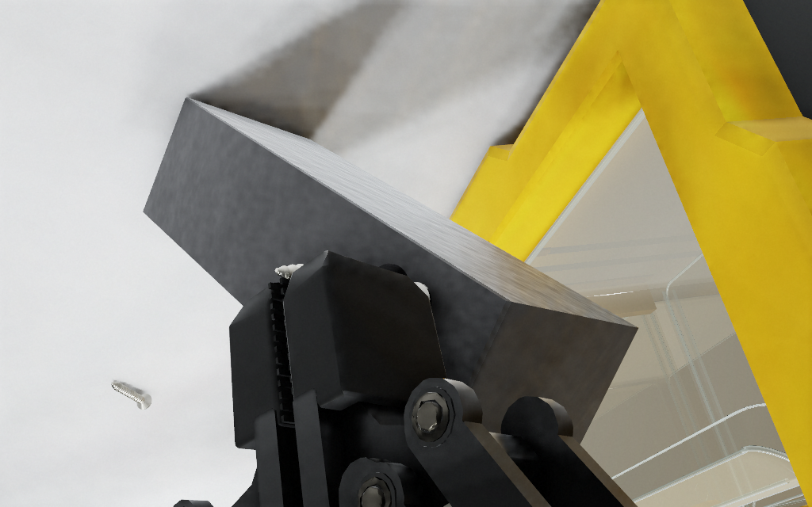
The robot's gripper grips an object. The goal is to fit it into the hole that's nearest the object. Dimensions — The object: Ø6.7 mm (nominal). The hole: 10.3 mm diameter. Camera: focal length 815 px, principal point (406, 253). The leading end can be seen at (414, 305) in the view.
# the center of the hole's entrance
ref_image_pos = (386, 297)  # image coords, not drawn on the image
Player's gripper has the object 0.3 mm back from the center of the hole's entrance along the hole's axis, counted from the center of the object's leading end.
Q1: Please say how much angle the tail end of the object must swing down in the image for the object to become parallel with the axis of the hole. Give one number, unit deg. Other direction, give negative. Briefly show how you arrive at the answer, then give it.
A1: Leading end at (414, 305)
20 mm back along its center line: (309, 278)
If it were straight, that would be at (307, 286)
The difference has a component of 8.0 px up in the image
At about 7.91 px/mm, that's 8.0 / 7.91 = 1.0 mm
Its tail end leans asin(1.0 / 20) = 3° that way, so its leading end points down in the image
Answer: 3

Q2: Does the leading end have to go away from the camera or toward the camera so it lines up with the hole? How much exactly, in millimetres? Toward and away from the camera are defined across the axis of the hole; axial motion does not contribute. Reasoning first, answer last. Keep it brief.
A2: Leading end at (414, 305), hole at (386, 297)
Gap along the axis ≈ 0.3 mm
Pushed straight in, it lands at (416, 305)
Its miss has a component of 31.2 px toward the camera
Scale that way ≈ 4.85 px/mm
Offset = 31.2 / 4.85 = 6.4 mm
Answer: away, 6.4 mm

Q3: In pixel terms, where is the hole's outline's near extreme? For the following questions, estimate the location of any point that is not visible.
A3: (410, 301)

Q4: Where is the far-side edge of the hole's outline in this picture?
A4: (362, 293)

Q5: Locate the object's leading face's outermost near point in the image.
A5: (431, 308)

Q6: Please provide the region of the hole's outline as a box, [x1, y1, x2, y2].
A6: [362, 263, 411, 331]

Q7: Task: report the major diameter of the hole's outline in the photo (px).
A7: 69 px

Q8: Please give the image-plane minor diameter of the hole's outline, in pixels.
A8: 48 px

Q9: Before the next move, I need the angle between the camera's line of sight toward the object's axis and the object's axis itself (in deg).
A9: 43°

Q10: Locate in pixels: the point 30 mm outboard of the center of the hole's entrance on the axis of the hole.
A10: (215, 266)
